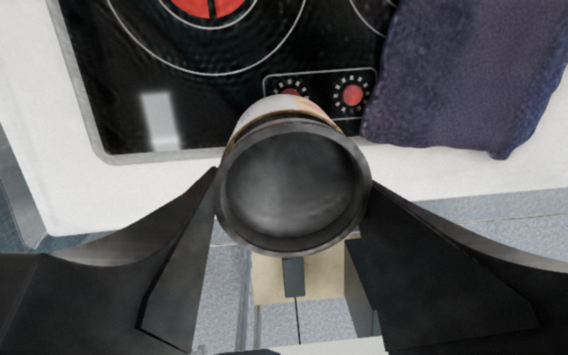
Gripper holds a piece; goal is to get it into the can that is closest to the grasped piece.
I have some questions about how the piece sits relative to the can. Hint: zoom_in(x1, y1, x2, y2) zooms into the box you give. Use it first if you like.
zoom_in(180, 60, 410, 290)
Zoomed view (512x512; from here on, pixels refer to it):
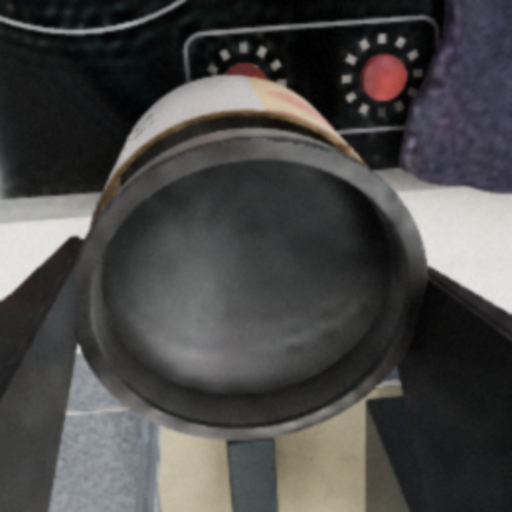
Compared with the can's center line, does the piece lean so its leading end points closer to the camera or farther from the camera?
Closer
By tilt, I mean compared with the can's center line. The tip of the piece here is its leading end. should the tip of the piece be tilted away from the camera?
yes
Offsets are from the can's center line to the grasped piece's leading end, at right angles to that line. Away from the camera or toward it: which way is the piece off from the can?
toward
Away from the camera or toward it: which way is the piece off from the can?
toward
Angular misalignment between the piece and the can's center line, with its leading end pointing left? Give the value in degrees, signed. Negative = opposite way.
1
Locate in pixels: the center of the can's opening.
[242, 264]
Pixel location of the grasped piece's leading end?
[245, 274]
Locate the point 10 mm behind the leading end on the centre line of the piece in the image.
[251, 301]
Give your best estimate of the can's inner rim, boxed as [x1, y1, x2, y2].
[93, 116, 390, 389]
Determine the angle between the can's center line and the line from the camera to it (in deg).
24 degrees
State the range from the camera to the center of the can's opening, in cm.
14.7 cm
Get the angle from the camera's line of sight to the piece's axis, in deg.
32 degrees
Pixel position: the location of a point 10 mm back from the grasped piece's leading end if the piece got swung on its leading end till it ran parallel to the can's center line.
[249, 295]
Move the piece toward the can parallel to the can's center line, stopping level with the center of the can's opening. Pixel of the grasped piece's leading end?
[243, 260]
